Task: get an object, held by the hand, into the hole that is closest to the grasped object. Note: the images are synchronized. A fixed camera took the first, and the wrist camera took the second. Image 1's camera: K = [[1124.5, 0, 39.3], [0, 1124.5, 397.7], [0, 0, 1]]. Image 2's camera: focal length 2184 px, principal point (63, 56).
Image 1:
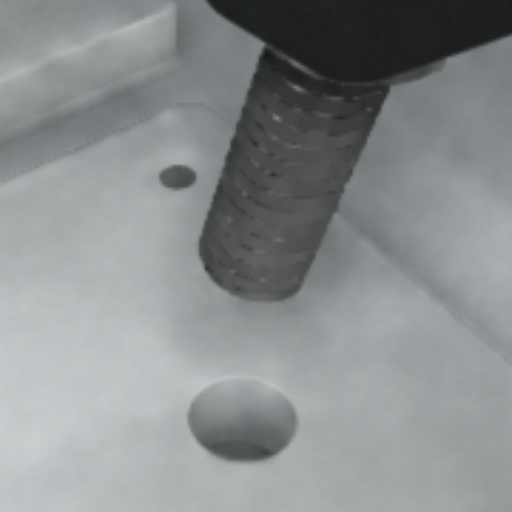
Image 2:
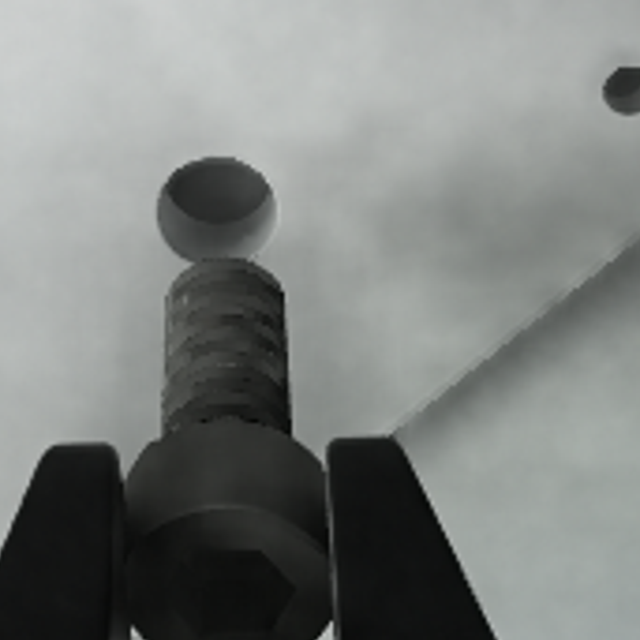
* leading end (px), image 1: (250, 261)
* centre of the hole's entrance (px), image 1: (242, 417)
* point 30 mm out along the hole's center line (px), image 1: (265, 126)
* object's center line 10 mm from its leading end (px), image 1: (291, 156)
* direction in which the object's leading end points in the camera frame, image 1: [-0.12, 0.60, 0.79]
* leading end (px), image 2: (224, 301)
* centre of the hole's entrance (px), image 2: (217, 213)
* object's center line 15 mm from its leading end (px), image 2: (226, 442)
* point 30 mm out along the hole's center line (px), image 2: (213, 386)
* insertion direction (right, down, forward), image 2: [0.07, -0.29, 0.95]
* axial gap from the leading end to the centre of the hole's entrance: 17.4 mm
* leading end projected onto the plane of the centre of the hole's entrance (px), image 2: (225, 209)
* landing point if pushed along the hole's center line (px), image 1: (239, 410)

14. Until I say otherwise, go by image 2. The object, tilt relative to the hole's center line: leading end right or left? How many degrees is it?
1 degree left

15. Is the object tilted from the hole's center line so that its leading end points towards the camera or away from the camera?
towards

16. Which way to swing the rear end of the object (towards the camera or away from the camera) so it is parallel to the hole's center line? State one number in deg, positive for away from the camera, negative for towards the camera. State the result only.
-12

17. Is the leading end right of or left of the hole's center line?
right

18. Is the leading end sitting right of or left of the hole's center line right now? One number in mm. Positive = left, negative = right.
-0.6

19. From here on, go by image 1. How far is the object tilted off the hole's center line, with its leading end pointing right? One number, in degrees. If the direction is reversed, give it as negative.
-12
